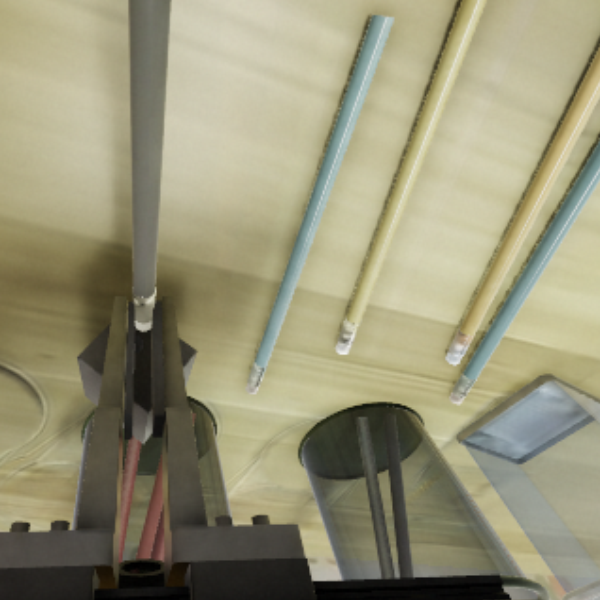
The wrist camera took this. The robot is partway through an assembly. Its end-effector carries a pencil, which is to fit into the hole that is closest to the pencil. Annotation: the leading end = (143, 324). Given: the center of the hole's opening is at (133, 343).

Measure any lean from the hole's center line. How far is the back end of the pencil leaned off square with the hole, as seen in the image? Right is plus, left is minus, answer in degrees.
-2°
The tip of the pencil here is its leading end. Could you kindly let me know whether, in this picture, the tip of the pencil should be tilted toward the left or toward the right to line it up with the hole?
The tip should be tilted toward the left.
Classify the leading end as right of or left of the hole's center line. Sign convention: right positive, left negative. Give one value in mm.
+3.5
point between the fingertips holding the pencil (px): (143, 312)
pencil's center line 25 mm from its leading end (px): (144, 285)
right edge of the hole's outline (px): (143, 344)
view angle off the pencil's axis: 30°
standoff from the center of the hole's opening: 18.0 mm
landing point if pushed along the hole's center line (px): (141, 346)
